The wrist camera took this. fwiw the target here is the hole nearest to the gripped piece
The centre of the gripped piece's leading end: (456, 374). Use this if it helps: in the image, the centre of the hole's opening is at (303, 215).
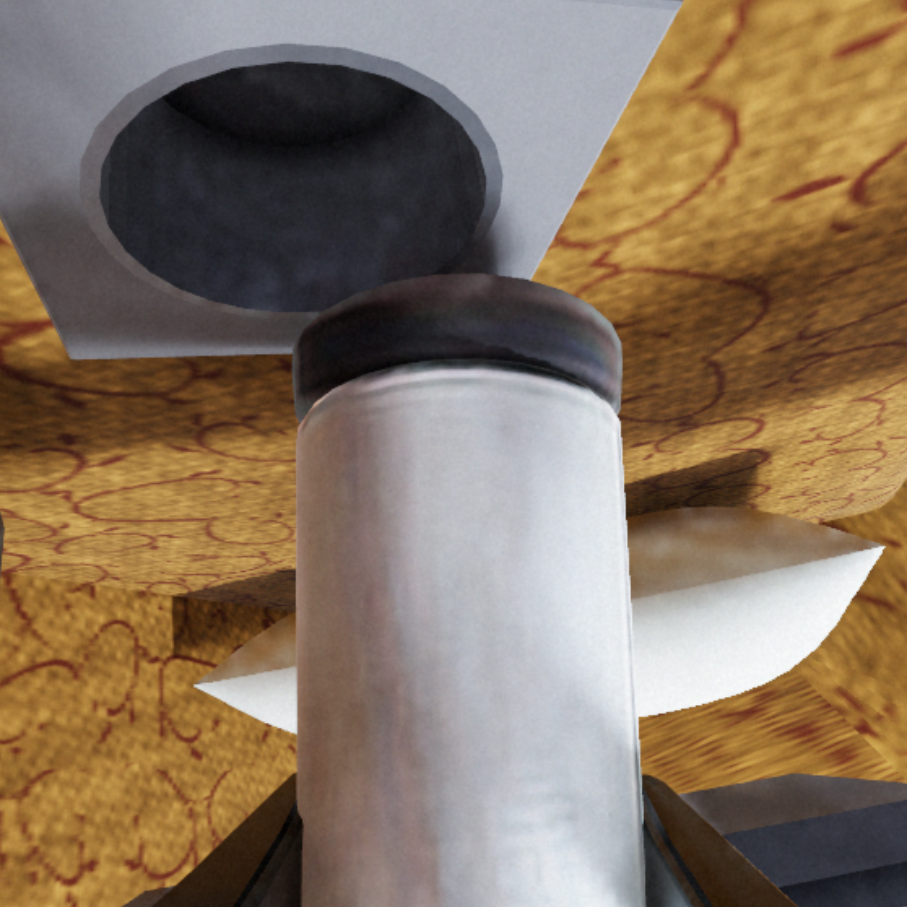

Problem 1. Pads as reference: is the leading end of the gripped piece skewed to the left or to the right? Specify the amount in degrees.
left, 2 degrees

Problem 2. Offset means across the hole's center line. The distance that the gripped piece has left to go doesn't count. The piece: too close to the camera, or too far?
Too far

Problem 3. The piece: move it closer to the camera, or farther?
Closer

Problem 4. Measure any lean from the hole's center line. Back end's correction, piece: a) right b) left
a

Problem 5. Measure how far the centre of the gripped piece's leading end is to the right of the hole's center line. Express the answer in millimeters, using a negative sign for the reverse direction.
18

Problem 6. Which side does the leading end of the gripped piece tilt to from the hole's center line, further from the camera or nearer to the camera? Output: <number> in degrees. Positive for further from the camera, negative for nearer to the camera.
5

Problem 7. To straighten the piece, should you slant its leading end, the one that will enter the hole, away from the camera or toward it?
toward

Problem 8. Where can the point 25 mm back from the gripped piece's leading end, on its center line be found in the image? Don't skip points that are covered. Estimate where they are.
(462, 540)

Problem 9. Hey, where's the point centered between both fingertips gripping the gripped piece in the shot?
(467, 824)

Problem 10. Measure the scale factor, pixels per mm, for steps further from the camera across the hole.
5.0

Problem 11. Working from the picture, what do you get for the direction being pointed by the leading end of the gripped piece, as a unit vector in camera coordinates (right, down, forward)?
[-0.02, -0.89, 0.46]

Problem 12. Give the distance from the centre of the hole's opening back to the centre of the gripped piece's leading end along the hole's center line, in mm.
18 mm

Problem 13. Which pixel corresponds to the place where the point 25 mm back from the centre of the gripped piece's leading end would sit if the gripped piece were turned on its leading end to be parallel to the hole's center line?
(485, 543)

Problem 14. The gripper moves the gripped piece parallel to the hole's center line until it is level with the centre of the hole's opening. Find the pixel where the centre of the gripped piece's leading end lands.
(439, 270)
